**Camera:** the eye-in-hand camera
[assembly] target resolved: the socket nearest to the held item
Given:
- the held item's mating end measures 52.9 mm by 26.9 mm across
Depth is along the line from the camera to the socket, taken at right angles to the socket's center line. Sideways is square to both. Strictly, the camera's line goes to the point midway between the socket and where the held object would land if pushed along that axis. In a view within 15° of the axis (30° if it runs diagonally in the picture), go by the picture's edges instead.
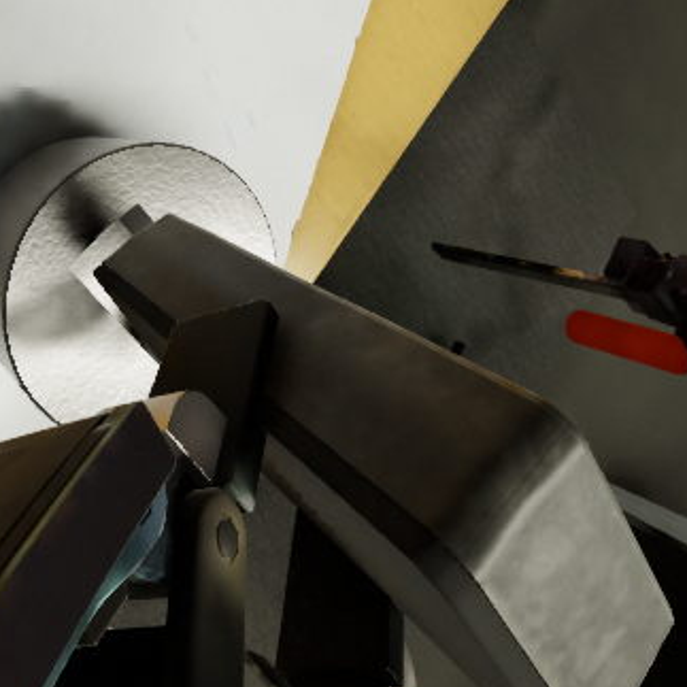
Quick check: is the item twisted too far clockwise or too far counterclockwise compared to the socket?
clockwise

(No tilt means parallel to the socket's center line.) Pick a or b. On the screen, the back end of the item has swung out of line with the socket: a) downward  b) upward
a

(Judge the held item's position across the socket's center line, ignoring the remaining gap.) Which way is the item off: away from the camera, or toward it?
toward

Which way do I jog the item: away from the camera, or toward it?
away
